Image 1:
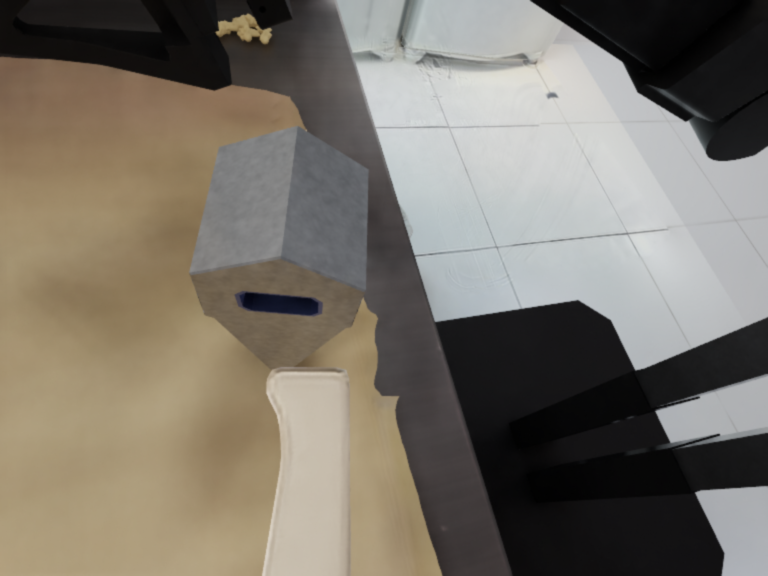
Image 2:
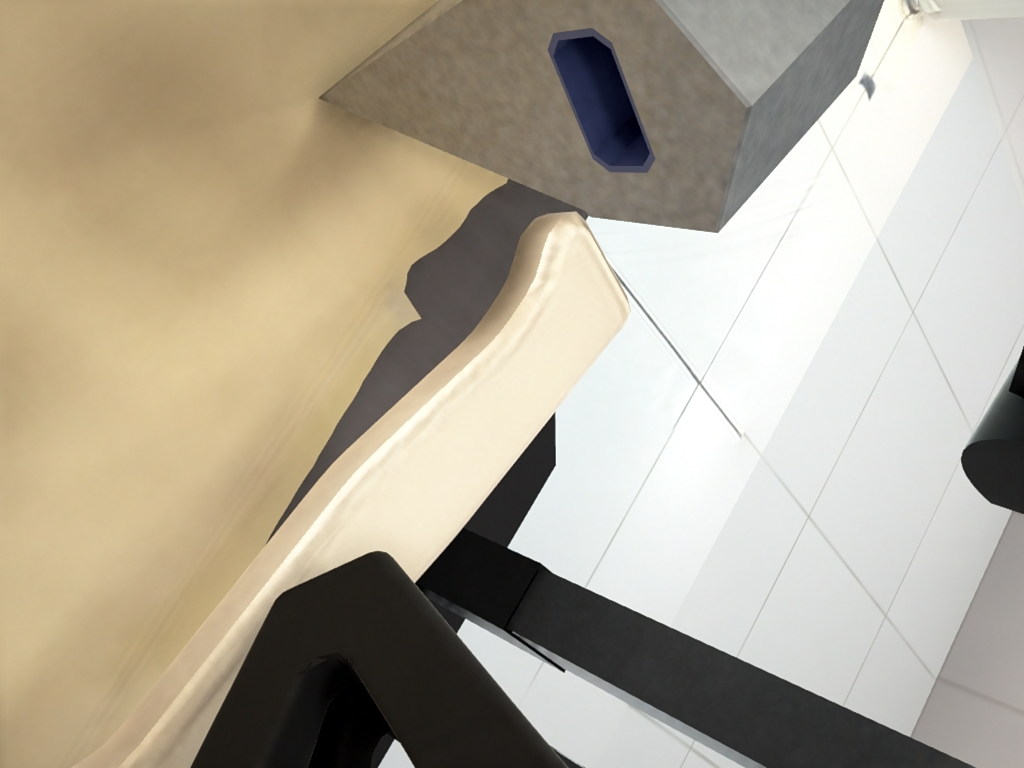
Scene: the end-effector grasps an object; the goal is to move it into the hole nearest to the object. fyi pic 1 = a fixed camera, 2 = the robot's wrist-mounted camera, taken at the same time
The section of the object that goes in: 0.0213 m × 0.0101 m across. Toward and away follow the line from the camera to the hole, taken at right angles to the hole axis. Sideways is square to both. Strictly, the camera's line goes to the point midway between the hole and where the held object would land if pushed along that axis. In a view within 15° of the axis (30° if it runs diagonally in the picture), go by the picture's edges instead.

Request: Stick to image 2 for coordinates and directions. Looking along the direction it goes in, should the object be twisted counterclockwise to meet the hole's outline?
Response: No.
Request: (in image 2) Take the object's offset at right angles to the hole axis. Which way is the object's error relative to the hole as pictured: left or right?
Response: Right
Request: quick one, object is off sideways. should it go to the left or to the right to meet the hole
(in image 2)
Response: to the left
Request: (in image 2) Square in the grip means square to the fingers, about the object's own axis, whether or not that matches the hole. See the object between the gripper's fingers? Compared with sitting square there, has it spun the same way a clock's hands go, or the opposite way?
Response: It has spun the opposite way to a clock's hands, by 7°.
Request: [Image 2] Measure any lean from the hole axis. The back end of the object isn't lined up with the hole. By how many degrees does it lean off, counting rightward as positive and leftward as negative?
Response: +2°
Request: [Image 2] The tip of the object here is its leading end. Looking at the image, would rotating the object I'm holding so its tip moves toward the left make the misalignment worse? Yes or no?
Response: Yes
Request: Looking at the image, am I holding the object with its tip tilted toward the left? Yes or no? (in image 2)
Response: Yes
